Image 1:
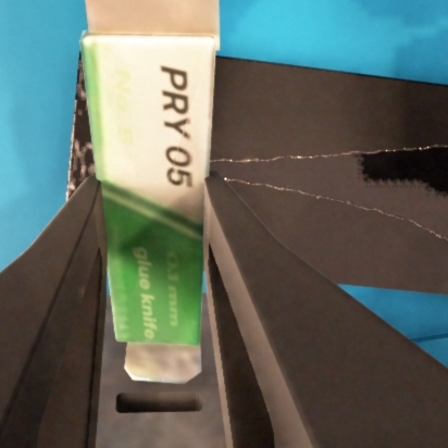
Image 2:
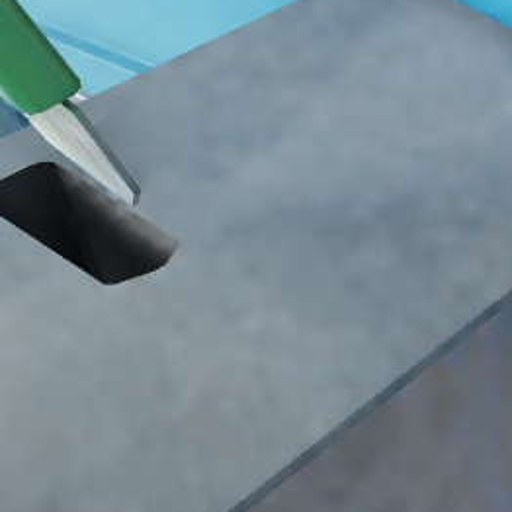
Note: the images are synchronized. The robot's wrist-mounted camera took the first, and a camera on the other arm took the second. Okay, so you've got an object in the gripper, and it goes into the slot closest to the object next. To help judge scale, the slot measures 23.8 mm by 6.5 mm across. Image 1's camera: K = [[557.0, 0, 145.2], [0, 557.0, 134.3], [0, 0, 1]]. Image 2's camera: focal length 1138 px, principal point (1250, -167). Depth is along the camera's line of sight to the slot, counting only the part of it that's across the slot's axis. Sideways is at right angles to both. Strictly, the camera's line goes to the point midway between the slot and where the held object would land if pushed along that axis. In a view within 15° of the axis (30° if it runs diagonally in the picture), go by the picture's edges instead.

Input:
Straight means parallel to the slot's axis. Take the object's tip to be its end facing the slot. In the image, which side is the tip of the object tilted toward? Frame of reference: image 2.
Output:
Right

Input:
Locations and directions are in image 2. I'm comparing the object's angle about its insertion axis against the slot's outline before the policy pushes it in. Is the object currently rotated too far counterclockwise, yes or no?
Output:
No.

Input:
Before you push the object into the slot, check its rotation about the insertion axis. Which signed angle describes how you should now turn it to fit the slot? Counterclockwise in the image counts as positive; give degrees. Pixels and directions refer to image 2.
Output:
+3°

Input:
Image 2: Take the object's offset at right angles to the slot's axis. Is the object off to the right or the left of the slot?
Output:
It's off to the right.

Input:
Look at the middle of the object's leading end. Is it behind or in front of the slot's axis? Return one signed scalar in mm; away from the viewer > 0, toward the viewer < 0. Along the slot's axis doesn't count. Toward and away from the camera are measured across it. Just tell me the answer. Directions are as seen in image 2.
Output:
1

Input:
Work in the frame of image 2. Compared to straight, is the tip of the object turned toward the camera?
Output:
No
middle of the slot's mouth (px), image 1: (160, 401)
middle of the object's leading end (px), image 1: (160, 382)
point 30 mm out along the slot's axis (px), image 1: (159, 313)
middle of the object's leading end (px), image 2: (99, 178)
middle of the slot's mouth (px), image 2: (80, 222)
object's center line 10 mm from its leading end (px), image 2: (50, 118)
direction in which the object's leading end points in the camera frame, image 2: [-0.11, 0.79, 0.60]
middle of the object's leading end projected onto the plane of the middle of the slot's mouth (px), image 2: (111, 206)
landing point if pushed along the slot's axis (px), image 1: (160, 394)

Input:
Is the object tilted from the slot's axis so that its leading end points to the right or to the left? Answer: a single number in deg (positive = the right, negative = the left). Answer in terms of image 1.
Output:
0

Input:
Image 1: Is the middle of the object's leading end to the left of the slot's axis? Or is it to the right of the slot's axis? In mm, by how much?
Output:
0 mm
